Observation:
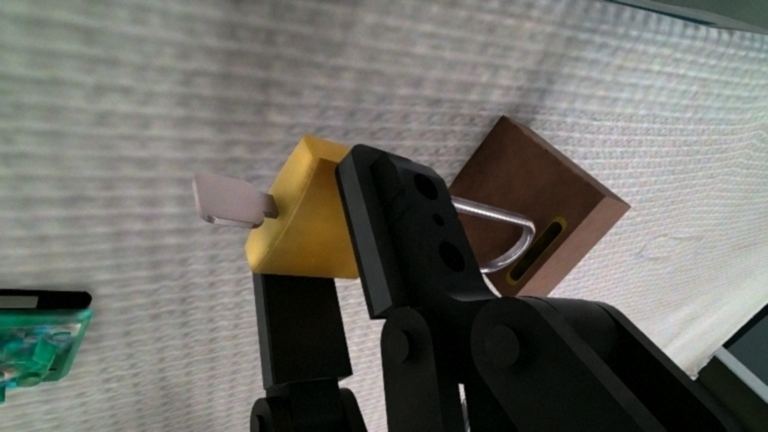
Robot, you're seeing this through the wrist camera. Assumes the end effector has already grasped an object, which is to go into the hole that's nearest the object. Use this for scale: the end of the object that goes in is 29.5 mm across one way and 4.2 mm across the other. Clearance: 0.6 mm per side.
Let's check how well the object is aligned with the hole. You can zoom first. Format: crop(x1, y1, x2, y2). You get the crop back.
crop(280, 70, 610, 400)
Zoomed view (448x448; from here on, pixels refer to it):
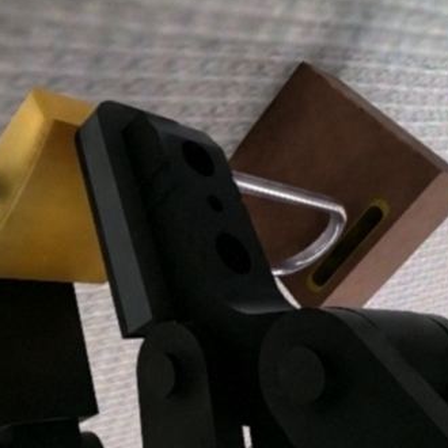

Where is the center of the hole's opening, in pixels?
[346, 247]

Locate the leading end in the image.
[328, 243]

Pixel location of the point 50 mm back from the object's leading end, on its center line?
[209, 223]

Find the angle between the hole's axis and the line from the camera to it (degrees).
32 degrees

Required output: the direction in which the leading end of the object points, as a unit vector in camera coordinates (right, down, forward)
[0.76, 0.15, 0.63]

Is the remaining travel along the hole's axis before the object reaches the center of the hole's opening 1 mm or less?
no

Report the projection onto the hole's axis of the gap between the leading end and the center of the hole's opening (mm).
9.1 mm

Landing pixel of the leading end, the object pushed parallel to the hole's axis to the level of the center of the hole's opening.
[346, 246]

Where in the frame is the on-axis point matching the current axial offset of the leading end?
[328, 243]

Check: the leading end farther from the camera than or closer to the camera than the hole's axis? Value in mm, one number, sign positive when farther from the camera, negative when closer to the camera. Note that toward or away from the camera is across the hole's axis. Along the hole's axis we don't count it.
-0.1

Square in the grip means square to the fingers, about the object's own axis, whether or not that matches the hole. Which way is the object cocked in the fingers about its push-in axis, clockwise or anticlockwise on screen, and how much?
anticlockwise, 15°

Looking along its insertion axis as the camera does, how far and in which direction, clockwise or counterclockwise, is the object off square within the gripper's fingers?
It's 15° counterclockwise off square in the fingers.

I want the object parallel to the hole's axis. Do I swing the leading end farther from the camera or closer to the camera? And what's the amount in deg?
closer, 1 degree

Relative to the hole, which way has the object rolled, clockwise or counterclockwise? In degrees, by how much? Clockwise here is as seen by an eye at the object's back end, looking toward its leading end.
clockwise, 3 degrees

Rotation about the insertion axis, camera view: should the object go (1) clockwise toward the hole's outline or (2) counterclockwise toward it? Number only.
2
